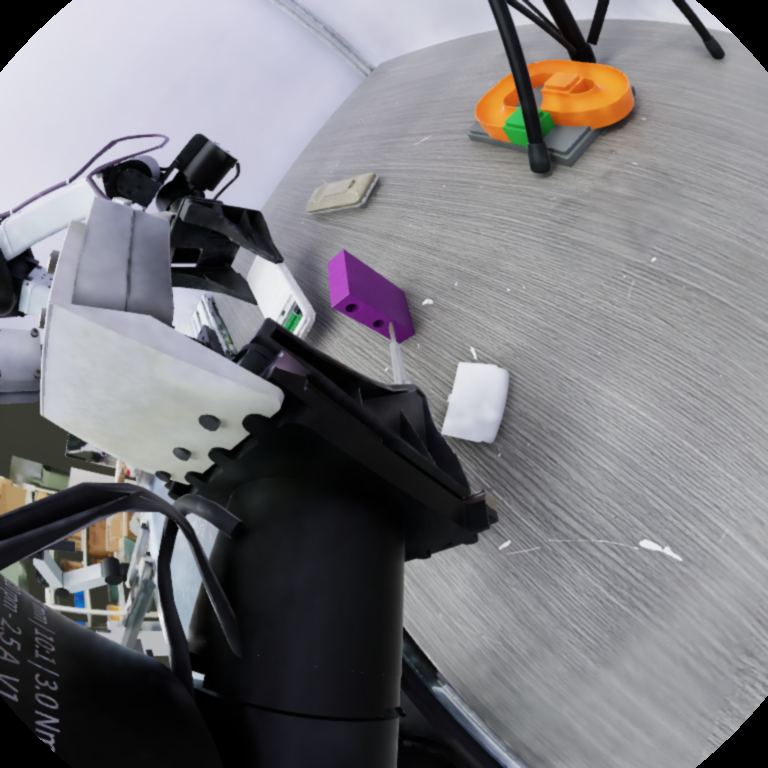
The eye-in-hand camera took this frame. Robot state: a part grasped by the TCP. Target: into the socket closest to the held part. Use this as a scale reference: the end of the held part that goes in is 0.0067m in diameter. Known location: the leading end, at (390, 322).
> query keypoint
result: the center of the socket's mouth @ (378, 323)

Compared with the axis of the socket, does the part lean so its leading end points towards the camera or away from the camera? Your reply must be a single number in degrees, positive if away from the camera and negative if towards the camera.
12
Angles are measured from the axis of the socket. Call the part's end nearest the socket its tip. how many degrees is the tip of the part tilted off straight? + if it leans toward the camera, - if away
-12°
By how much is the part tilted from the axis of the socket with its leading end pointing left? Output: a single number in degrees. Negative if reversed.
-1
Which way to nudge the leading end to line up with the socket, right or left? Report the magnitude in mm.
Left, 8.0 mm
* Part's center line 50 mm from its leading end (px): (400, 374)
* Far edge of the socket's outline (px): (379, 327)
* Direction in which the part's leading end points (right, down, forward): [-0.11, -0.76, 0.64]
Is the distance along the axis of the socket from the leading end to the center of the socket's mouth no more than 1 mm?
Yes
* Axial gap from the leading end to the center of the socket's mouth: 0.9 mm
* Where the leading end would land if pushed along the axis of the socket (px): (389, 321)
